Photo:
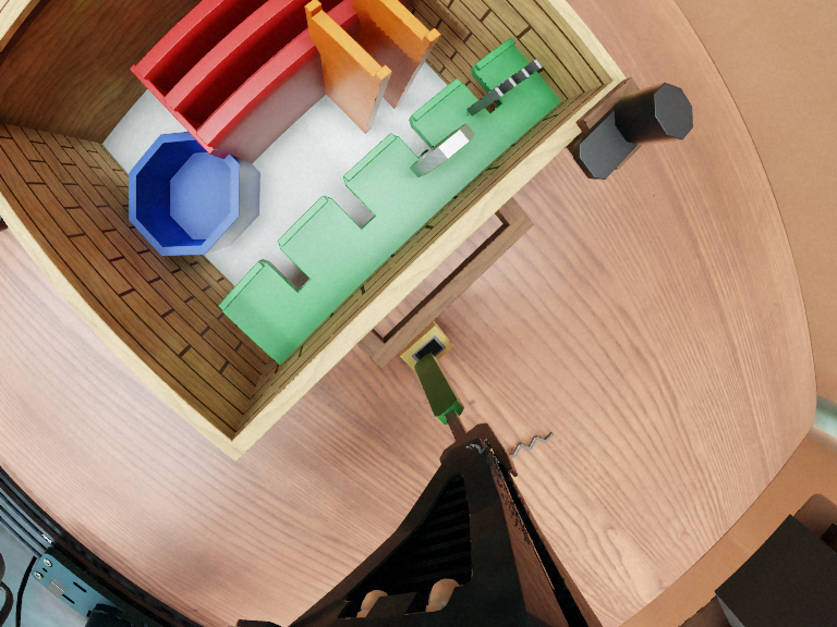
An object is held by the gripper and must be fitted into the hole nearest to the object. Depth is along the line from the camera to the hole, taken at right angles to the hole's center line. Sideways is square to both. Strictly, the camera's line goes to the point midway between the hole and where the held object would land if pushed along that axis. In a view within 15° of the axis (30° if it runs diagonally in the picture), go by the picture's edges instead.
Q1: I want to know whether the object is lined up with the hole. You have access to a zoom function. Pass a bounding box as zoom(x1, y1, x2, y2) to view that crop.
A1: zoom(370, 290, 480, 400)
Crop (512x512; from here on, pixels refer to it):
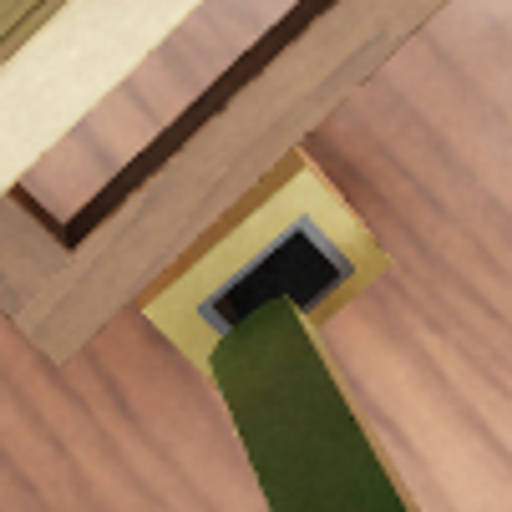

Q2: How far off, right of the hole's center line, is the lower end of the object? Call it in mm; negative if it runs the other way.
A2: -4.7

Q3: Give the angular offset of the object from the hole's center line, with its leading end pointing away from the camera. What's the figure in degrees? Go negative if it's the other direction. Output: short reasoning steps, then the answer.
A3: If it were straight, the object would be seen about 24° from end-on
It's seen about 23° from end-on
Its back end leans 24 - 23 = 1° towards the camera, so its leading end points away from the camera
So: 1

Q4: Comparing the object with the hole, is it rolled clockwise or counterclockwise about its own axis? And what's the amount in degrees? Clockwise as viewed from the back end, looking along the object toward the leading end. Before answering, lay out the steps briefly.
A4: Across its leading end, its midline runs from [225, 363] to [291, 310]
Matched to the hole, that would run from [226, 364] to [290, 309]
So it's rolled about 2° clockwise
So: 2 deg clockwise

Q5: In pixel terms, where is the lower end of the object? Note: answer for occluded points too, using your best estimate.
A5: [258, 337]

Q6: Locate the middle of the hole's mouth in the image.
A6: [276, 289]

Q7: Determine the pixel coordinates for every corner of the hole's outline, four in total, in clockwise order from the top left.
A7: [210, 305], [299, 227], [341, 273], [253, 350]

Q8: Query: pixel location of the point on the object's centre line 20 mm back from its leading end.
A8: [290, 402]

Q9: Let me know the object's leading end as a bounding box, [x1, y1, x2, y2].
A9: [209, 292, 306, 381]

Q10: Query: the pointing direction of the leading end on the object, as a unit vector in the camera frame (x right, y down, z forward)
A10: [-0.16, -0.24, 0.96]

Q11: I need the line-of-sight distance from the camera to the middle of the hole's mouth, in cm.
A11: 23.3 cm

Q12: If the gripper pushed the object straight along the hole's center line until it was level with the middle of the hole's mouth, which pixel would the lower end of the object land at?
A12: [249, 320]
